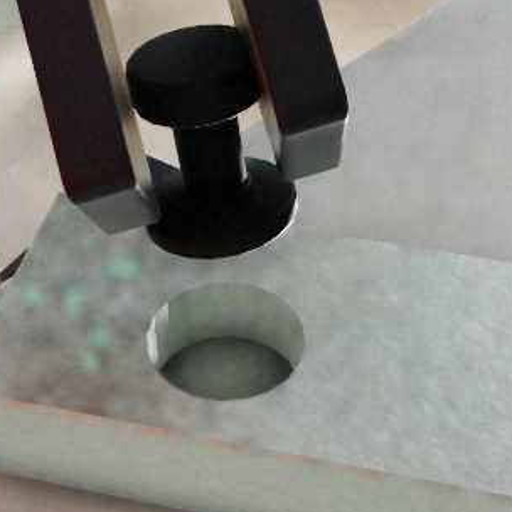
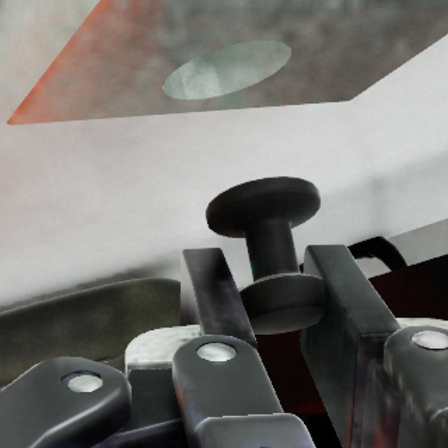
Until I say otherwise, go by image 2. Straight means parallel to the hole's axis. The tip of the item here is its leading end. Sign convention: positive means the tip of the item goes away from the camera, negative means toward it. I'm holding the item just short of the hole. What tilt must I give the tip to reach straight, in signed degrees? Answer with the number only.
-11

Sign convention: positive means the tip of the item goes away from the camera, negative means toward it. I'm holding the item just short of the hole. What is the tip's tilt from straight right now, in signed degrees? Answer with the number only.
11

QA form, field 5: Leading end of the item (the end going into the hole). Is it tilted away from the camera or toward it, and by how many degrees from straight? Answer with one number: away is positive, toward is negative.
11°

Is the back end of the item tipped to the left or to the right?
left
